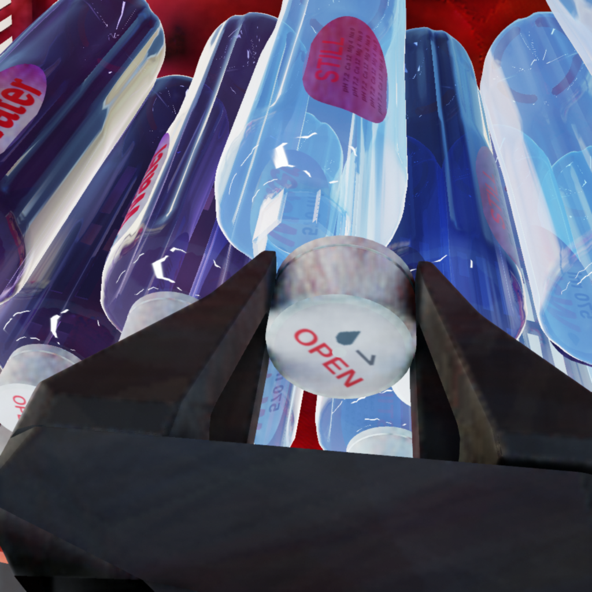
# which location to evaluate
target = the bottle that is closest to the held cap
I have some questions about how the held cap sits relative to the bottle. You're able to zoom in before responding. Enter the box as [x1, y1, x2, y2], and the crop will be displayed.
[170, 60, 530, 420]
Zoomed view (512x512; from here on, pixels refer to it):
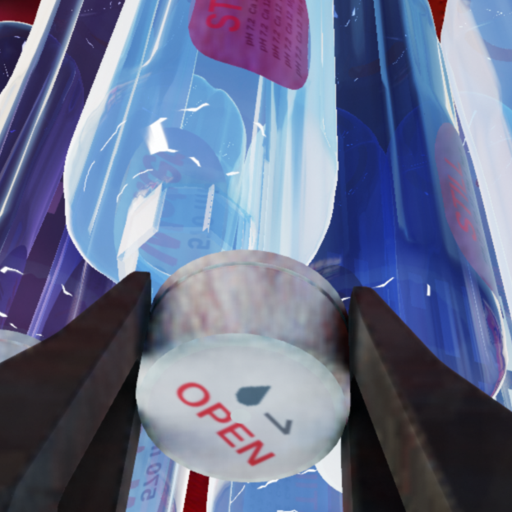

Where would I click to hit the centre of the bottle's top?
(182, 281)

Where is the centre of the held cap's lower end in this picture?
(248, 329)

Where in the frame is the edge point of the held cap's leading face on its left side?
(148, 316)

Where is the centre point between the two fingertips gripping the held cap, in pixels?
(248, 311)

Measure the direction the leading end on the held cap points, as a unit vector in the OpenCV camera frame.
[0.11, -0.65, 0.75]

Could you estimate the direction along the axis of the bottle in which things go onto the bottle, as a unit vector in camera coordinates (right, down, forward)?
[0.10, -0.64, 0.76]

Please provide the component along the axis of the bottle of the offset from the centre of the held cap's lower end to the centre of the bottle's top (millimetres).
29.4 mm

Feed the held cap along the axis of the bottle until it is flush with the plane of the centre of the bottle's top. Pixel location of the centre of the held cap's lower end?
(256, 227)

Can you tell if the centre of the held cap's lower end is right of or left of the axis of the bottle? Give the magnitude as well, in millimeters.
Right, 12.4 mm

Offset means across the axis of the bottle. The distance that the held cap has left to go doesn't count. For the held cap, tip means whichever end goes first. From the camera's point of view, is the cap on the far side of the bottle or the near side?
The near side

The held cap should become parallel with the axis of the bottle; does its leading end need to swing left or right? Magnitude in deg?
0°

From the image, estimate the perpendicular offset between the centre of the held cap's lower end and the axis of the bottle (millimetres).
19.0 mm
